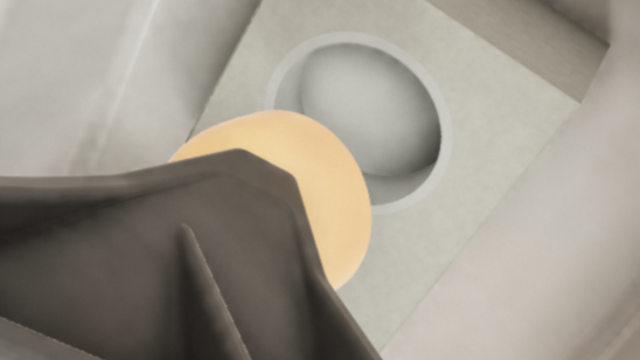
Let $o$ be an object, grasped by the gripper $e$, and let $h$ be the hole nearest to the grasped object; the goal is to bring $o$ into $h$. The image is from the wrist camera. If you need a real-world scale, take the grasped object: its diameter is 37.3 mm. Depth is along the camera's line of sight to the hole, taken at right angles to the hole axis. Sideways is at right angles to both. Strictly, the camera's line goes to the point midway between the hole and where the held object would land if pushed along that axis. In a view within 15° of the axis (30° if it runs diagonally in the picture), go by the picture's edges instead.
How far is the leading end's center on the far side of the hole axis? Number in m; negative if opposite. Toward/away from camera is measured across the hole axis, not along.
0.001
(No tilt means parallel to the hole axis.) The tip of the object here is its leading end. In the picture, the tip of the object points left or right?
right
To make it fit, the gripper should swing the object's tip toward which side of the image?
Left
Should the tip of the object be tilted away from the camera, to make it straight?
No
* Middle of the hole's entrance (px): (354, 127)
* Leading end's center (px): (283, 205)
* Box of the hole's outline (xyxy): [273, 43, 441, 205]
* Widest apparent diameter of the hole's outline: 177 px
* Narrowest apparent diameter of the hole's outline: 152 px
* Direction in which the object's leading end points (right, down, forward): [0.56, -0.23, 0.80]
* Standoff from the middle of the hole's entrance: 0.038 m
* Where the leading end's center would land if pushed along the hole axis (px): (352, 130)
